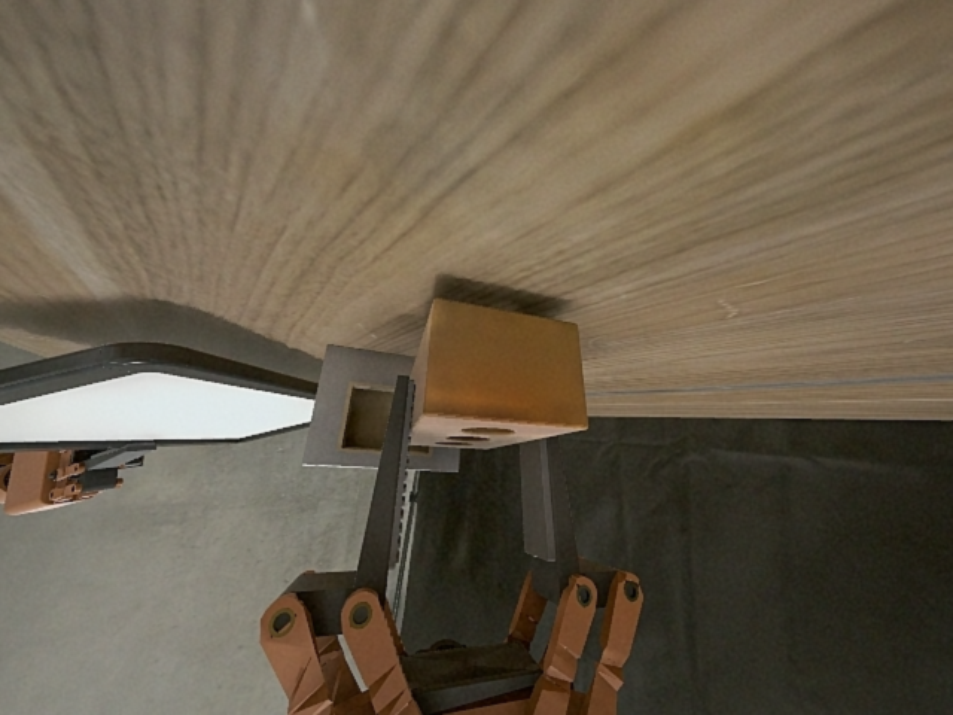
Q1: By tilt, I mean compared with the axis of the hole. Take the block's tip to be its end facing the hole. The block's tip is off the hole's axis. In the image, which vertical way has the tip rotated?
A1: Down
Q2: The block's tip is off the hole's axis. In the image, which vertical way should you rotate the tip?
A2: Up
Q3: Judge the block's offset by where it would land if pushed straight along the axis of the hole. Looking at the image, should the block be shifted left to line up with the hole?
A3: Yes
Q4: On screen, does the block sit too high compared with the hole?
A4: Yes
